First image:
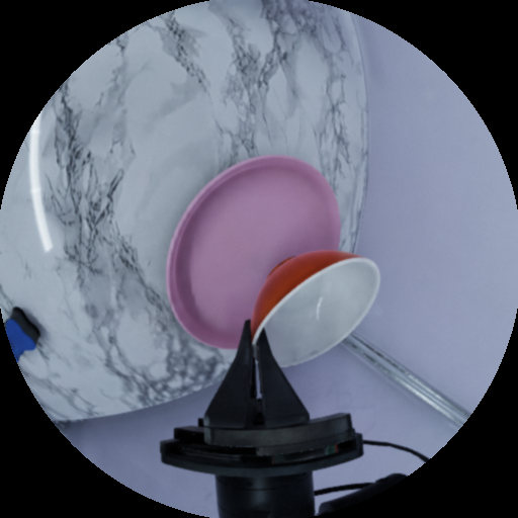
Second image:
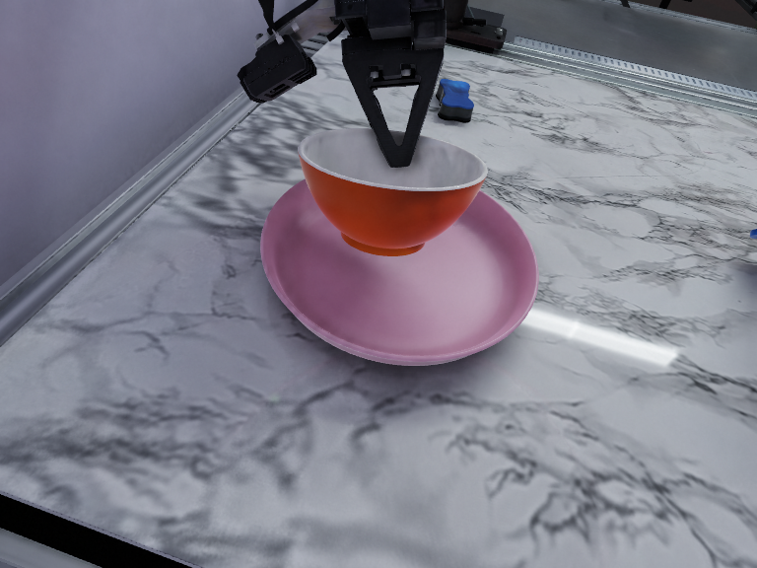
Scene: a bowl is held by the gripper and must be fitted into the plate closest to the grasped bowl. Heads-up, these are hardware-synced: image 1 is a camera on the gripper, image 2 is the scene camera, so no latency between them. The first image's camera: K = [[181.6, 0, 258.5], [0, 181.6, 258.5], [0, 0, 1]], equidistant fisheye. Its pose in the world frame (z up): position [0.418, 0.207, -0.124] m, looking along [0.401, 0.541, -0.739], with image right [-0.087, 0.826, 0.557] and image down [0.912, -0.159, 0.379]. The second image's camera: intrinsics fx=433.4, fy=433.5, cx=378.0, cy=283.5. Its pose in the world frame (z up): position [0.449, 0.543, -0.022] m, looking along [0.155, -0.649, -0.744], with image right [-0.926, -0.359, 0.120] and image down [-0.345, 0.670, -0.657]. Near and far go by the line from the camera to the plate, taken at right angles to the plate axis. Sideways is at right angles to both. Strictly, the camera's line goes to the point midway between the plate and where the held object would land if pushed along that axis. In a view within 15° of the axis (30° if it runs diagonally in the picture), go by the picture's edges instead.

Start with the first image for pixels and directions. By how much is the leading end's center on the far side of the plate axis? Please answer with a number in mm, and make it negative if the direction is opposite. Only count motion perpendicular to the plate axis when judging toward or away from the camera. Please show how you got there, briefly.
The first image: leading end at (292, 282), plate at (280, 269)
The second image: leading end at (383, 234), plate at (402, 240)
Let g be the gap along the axis, d the offset away from the first image's camera, and s the offset downward in the first image
s ≈ 3.3 mm
In the first image it looks 17.1 mm out along the axis: 0.76 g + 0.65 d - 0.01 s = 17.1
In the second image it looks 0.6 mm out along the axis: 0.75 g - 0.46 d + 0.48 s = 0.6
Solving: g = 8.7 mm, d = 16.2 mm
Final answer: 16.2
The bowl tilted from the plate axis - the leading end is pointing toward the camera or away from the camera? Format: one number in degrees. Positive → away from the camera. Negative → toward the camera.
8
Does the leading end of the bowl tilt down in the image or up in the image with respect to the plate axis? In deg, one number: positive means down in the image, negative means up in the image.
-13
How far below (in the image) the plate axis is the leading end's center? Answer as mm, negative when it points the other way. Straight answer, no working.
3.3
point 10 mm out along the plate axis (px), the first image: (287, 274)
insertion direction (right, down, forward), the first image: [-0.56, -0.38, 0.74]
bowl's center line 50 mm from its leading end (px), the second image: (392, 164)
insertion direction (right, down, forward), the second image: [-0.12, 0.66, 0.74]
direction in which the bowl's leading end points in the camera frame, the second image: [-0.11, 0.83, 0.54]
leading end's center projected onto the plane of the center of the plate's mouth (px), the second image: (381, 244)
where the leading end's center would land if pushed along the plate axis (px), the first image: (286, 278)
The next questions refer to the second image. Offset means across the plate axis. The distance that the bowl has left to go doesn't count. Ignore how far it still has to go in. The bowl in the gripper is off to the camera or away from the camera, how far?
To the camera, 8.4 mm.
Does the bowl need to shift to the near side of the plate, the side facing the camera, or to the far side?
far
